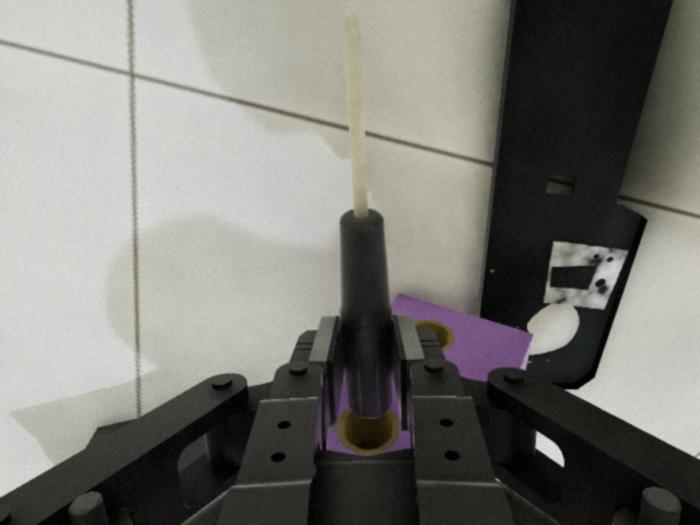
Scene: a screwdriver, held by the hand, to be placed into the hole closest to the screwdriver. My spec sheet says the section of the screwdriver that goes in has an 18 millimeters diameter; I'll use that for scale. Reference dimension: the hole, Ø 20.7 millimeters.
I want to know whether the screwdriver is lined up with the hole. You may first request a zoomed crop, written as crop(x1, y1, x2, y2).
crop(270, 300, 490, 520)
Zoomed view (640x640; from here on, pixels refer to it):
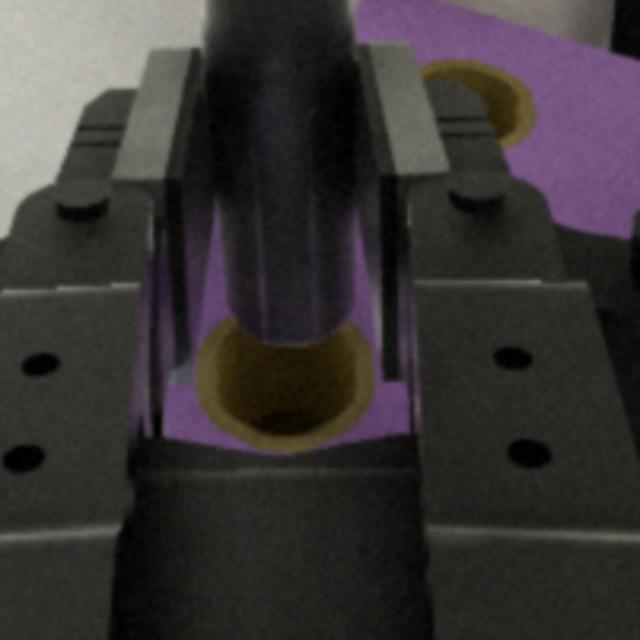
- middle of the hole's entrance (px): [285, 370]
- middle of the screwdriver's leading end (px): [291, 304]
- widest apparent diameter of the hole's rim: 146 px
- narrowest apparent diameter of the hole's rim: 124 px
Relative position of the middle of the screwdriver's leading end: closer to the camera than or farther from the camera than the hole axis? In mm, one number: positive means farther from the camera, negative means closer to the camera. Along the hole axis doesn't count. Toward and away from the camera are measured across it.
0.0
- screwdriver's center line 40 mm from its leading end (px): [280, 74]
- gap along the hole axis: 13.8 mm
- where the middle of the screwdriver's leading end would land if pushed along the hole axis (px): [294, 370]
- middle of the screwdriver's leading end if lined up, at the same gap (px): [281, 304]
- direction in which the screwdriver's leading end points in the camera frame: [0.06, 0.85, 0.53]
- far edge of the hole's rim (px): [282, 311]
